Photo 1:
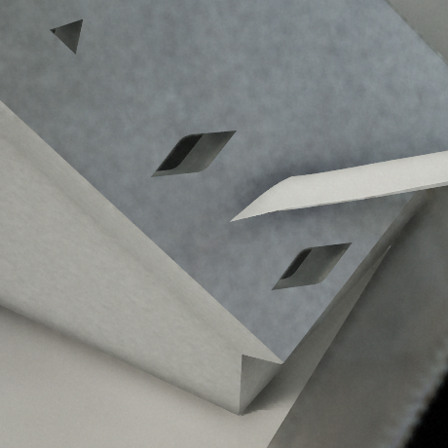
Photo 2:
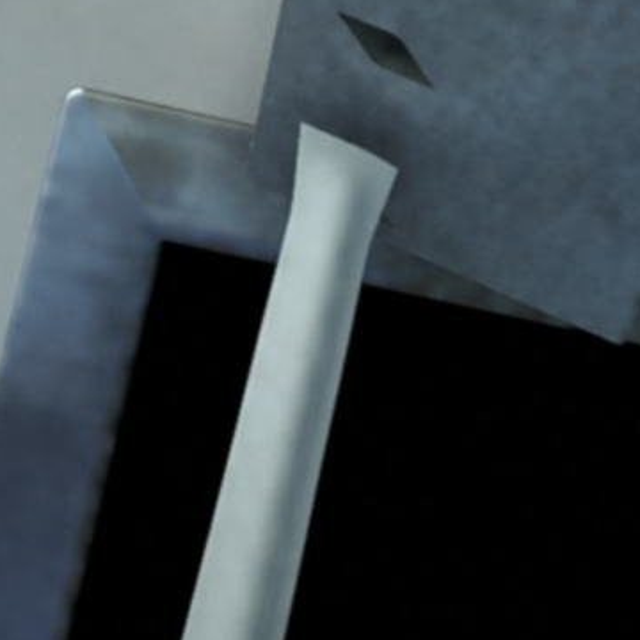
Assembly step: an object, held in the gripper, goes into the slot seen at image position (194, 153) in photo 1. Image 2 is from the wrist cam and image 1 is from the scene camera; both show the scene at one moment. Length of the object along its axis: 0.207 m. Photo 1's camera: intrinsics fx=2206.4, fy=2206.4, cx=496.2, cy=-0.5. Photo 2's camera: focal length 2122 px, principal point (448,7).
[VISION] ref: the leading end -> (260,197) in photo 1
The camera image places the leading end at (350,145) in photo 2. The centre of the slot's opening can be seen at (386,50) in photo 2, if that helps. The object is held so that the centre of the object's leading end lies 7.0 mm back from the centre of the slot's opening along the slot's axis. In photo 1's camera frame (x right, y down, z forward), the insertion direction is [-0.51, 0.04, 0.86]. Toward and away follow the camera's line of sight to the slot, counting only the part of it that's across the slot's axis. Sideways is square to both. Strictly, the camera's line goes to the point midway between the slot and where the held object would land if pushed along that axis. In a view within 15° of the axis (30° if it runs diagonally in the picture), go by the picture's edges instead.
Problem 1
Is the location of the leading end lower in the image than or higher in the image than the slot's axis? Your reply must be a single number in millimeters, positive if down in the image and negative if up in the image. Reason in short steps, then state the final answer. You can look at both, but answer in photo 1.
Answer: Leading end at (260,197), slot at (194,153)
Gap along the axis ≈ 7.0 mm
Pushed straight in, it lands at (240,195)
Its miss has a component of 38.2 px down in the image
Scale that way ≈ 6.9 px/mm
Offset = 38.2 / 6.9 = 5.5 mm
Answer: 5.5
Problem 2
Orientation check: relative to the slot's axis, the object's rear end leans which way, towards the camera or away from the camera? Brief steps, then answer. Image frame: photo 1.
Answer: Leading end at (260,197)
30 mm back along its center line: (391,175)
If it were straight, that would be at (354,206)
The difference has a component of 36.9 px away from the camera
At about 6.7 px/mm, that's 36.9 / 6.7 = 5.5 mm
Its rear end leans asin(5.5 / 30) = 11° that way, so its leading end points towards the camera
Answer: Away
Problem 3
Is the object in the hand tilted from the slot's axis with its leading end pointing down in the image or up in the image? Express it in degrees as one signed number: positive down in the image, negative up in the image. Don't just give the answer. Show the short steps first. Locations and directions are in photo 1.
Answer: Leading end at (260,197)
30 mm back along its center line: (391,175)
If it were straight, that would be at (354,206)
The difference has a component of 34.5 px up in the image
At about 7.56 px/mm, that's 34.5 / 7.56 = 4.6 mm
Its rear end leans asin(4.6 / 30) = 9° that way, so its leading end points down in the image
Answer: 9
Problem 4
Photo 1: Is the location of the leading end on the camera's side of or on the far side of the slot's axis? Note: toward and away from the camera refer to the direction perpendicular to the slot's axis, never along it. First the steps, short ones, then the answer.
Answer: Photo 1: leading end at (260,197), slot at (194,153)
Photo 2: leading end at (350,145), slot at (386,50)
Let g be the gap along the axis, d the offset away from photo 1's camera, and s the offset downward in photo 1
s ≈ 5.5 mm
In photo 1 it looks 9.9 mm out along the axis: 0.38 g + 0.92 d - 0.02 s = 9.9
In photo 2 it looks 11.6 mm out along the axis: 0.72 g + 0.46 d + 0.52 s = 11.6
Solving: g = 7.0 mm, d = 8.0 mm
Answer: Far side
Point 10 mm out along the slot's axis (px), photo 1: (221,155)
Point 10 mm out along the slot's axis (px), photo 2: (353,104)
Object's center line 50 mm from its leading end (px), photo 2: (263,520)
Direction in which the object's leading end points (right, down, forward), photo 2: [0.14, -0.71, 0.69]
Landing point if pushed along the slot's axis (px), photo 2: (373,107)
